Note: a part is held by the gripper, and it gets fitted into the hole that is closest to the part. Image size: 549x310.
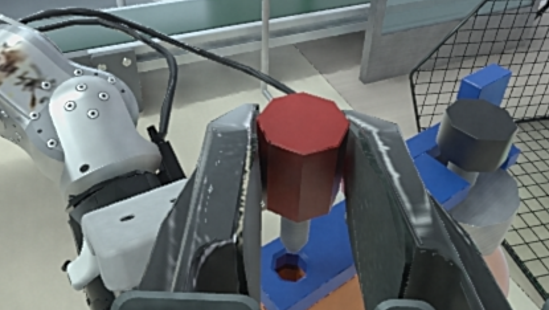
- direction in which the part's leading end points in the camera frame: [-0.01, 0.80, 0.60]
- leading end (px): (293, 245)

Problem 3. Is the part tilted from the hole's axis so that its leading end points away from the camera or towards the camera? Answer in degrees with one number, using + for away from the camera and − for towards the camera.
4

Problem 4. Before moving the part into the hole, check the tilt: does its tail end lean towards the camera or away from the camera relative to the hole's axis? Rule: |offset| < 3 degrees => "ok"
towards
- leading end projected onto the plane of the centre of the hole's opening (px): (291, 265)
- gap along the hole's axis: 7.7 mm
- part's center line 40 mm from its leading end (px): (302, 127)
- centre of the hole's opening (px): (290, 264)
